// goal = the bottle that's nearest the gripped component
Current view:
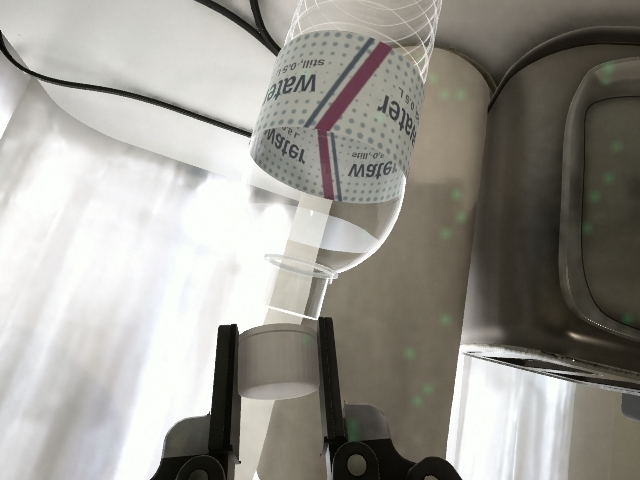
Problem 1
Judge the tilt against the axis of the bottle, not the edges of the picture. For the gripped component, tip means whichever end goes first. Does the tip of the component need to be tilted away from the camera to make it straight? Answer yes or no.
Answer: no

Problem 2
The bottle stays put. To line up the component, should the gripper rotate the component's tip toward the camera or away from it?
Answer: Rotate the tip 22.0° toward the camera.

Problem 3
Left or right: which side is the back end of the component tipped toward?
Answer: Right

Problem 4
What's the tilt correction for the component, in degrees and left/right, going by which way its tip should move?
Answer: 16.5° right

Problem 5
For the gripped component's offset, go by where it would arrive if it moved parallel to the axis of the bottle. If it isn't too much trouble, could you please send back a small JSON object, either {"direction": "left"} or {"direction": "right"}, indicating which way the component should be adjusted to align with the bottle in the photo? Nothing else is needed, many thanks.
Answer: {"direction": "right"}
